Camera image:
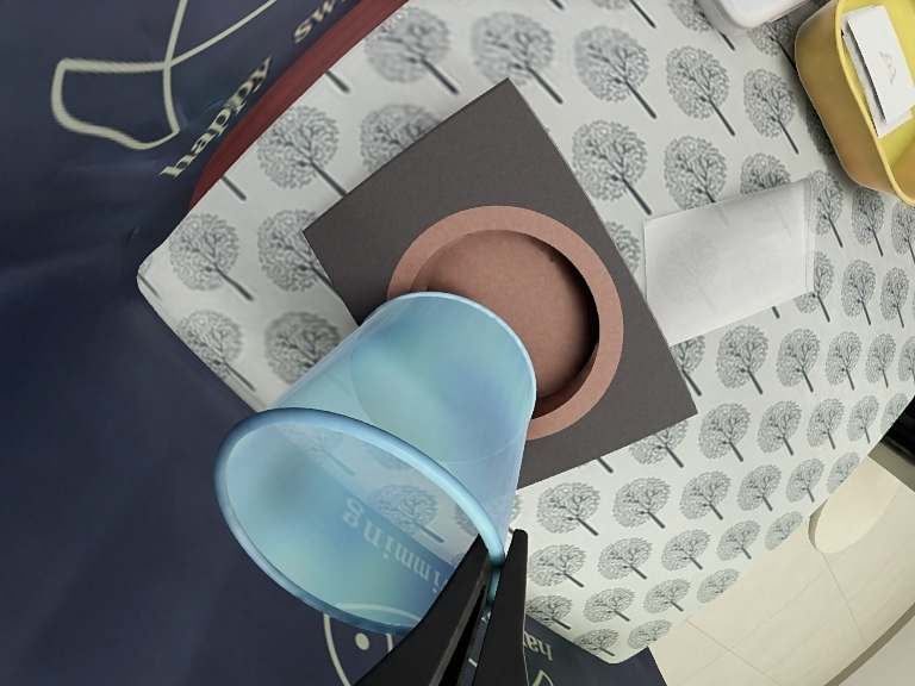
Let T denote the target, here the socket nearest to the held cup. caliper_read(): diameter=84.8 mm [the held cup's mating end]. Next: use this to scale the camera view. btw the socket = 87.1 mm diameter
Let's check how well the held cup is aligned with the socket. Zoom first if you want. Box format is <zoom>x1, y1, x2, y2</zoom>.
<zoom>180, 170, 630, 620</zoom>
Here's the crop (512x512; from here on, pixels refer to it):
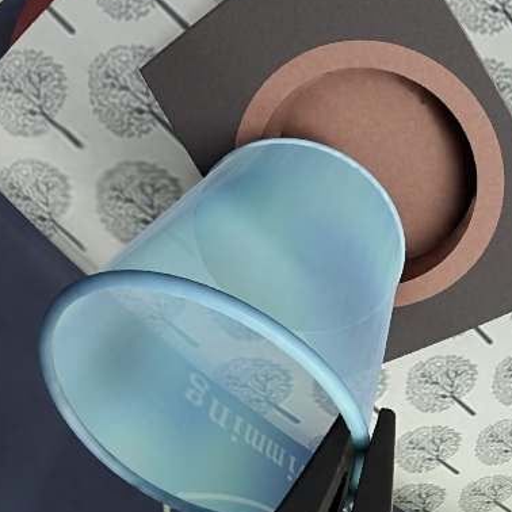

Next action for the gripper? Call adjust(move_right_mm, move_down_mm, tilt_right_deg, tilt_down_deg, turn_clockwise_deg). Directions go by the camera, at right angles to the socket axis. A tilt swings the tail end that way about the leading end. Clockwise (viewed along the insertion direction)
adjust(23.1, -22.6, -3, -7, 0)

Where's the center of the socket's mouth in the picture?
[361, 182]

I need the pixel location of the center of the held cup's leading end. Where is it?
[294, 242]

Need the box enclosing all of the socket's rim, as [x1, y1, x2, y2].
[256, 67, 477, 286]

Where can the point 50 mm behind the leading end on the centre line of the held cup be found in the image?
[250, 319]

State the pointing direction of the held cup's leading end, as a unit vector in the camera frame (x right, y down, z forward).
[0.24, -0.40, 0.88]

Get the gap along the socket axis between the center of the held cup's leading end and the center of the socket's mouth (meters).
0.0113 m

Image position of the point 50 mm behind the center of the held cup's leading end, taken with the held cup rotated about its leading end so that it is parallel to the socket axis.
[241, 301]

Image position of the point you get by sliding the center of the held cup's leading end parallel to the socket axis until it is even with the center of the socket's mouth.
[304, 232]
